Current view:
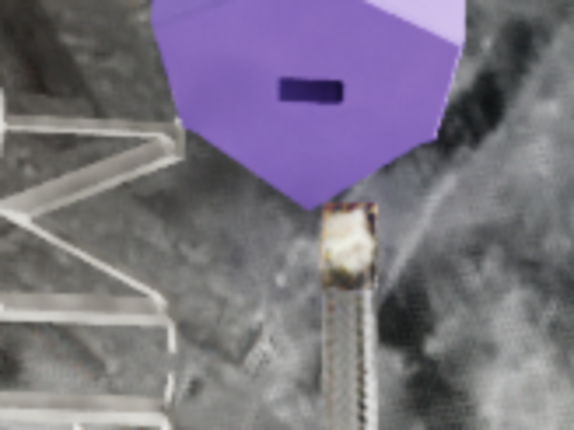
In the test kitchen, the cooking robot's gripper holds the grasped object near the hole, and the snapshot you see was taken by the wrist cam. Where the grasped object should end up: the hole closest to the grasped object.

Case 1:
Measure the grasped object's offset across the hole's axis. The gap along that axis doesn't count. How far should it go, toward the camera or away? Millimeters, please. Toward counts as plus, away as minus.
-3.3 mm
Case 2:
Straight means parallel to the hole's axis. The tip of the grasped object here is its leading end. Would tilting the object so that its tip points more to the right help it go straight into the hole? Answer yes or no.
yes
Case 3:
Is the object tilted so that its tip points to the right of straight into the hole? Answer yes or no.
no
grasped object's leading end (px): (349, 203)
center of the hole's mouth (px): (308, 91)
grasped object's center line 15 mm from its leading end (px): (349, 324)
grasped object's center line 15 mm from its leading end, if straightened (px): (345, 325)
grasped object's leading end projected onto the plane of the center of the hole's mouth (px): (353, 77)
